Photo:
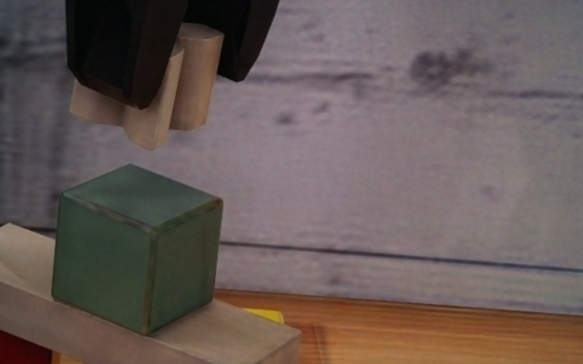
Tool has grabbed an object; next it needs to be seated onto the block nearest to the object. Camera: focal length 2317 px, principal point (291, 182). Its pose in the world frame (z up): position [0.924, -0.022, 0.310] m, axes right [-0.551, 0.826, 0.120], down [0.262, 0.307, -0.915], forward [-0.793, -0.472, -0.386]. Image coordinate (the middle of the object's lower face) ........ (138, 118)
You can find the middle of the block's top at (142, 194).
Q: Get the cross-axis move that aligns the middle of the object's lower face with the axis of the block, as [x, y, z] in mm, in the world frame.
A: [0.0, 3.5, 0.0]
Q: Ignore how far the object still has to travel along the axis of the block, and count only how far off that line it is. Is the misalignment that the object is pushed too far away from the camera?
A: Yes
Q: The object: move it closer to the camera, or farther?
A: Closer
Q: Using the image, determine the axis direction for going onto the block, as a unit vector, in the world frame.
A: [0.00, 0.00, -1.00]
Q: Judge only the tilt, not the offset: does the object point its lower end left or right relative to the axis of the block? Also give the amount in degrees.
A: Left, 5 deg
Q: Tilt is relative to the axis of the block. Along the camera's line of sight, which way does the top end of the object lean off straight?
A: Toward the camera
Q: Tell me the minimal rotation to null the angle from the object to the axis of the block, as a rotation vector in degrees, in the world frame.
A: [6, 0, 0]
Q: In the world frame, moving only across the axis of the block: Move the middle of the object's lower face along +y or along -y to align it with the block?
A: +y
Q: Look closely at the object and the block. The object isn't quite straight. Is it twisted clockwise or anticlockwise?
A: anticlockwise
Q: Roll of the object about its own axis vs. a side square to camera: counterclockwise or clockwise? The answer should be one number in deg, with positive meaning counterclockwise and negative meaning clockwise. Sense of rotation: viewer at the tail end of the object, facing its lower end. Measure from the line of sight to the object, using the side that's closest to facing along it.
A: -30
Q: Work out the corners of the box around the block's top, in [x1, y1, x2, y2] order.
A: [56, 160, 226, 230]
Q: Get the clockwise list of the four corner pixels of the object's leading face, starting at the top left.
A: (67, 112), (126, 86), (208, 124), (151, 152)
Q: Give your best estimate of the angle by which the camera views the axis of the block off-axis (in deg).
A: 67 deg
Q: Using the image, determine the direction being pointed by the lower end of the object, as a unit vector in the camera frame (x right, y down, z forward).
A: [-0.20, 0.88, 0.44]
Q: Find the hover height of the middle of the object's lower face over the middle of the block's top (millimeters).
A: 18.7 mm
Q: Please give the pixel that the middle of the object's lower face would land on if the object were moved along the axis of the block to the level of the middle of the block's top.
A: (131, 189)
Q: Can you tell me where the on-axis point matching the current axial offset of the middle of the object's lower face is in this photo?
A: (150, 123)
